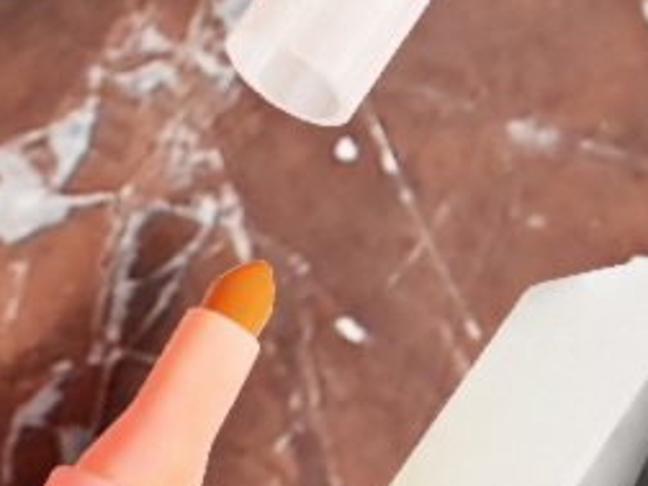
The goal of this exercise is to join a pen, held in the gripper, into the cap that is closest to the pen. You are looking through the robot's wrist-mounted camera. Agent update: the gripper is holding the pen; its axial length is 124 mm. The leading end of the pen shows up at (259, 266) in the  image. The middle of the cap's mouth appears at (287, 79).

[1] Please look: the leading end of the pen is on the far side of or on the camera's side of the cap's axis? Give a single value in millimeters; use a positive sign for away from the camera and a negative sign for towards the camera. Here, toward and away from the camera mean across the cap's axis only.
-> -2.5
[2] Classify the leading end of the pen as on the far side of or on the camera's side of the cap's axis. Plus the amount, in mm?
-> 2.5 mm to the camera's side
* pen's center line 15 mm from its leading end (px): (184, 401)
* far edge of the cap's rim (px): (275, 99)
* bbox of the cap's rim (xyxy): [238, 41, 337, 116]
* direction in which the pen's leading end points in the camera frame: [0.45, -0.83, 0.33]
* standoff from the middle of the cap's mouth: 18.8 mm
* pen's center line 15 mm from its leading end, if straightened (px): (174, 394)
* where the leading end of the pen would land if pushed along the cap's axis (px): (359, 115)
